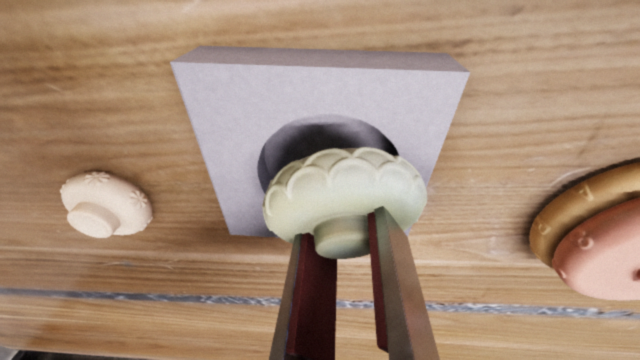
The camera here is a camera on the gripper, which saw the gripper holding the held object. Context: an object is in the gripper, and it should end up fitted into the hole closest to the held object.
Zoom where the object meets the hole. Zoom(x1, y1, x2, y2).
zoom(230, 0, 500, 270)
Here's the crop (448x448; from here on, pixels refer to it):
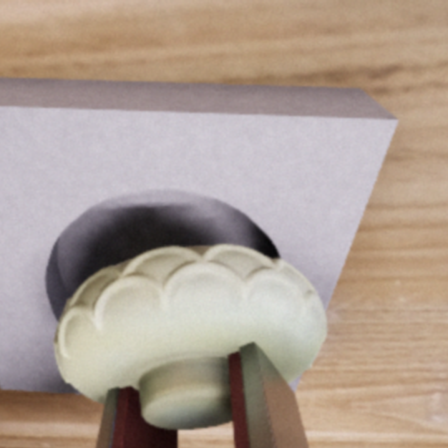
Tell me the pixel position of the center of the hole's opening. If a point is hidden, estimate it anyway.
(163, 299)
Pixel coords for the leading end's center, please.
(184, 316)
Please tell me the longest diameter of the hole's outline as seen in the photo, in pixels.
240 px
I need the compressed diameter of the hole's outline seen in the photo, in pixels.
187 px
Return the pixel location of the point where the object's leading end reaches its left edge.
(67, 324)
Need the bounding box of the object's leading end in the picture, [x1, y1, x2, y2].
[68, 239, 302, 365]
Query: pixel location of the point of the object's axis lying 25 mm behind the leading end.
(195, 407)
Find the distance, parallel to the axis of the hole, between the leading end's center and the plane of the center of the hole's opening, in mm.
8.9 mm
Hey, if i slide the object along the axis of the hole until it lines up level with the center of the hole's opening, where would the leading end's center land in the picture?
(184, 295)
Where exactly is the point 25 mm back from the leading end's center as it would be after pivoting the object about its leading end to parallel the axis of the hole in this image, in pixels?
(183, 392)
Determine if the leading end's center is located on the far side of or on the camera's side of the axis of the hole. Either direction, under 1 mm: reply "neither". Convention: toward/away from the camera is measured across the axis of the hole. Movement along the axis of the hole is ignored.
Camera's side
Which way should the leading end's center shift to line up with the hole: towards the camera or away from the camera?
Away
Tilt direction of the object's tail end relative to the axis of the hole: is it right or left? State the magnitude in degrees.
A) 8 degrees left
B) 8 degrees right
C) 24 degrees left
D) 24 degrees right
B
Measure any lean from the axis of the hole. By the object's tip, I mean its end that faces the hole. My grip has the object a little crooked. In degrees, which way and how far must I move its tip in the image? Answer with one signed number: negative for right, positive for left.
-8°
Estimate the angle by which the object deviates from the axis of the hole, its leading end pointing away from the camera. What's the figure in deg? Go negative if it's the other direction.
-17
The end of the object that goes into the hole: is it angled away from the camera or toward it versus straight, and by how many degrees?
Toward the camera, 17°
